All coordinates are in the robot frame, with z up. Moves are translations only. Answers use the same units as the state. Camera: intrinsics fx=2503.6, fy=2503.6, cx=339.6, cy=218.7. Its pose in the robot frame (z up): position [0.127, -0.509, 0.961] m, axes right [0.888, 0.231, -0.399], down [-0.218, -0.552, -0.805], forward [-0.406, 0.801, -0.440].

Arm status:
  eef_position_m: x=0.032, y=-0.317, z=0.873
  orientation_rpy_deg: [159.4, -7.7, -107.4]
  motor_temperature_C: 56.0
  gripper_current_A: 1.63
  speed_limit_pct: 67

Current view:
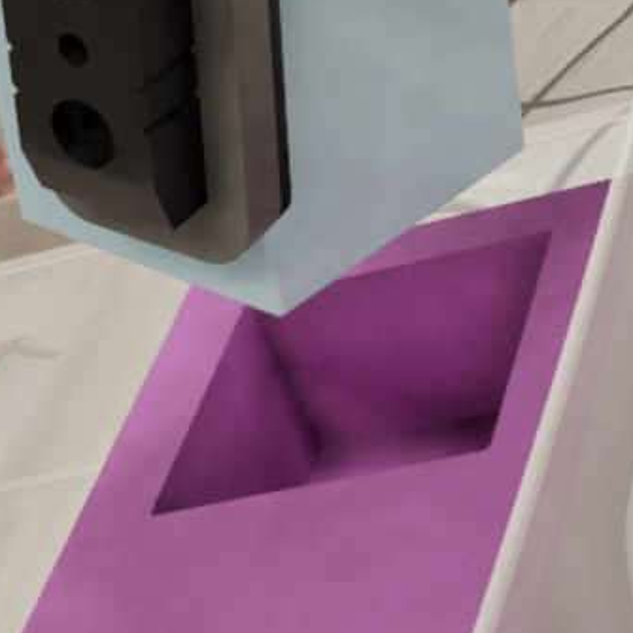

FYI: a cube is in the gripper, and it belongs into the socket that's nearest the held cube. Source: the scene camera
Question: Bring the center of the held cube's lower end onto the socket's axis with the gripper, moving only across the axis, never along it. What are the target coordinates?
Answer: x=0.031, y=-0.316, z=0.873

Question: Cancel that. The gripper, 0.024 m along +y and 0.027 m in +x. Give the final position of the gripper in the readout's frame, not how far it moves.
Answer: x=0.059, y=-0.293, z=0.873
